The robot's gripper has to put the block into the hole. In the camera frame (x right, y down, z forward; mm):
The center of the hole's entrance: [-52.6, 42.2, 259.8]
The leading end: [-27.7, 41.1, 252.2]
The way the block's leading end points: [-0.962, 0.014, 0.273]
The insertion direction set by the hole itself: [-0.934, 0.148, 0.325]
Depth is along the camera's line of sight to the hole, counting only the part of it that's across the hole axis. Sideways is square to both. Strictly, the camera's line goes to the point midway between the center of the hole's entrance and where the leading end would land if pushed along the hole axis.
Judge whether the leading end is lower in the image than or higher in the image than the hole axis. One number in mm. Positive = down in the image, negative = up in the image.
2.6
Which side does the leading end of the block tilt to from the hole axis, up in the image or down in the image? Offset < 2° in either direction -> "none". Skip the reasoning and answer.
up
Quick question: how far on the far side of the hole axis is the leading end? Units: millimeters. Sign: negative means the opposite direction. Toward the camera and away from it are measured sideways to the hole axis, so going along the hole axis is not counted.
1.2
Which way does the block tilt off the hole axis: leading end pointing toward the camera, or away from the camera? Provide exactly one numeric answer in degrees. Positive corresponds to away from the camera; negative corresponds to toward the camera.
-4
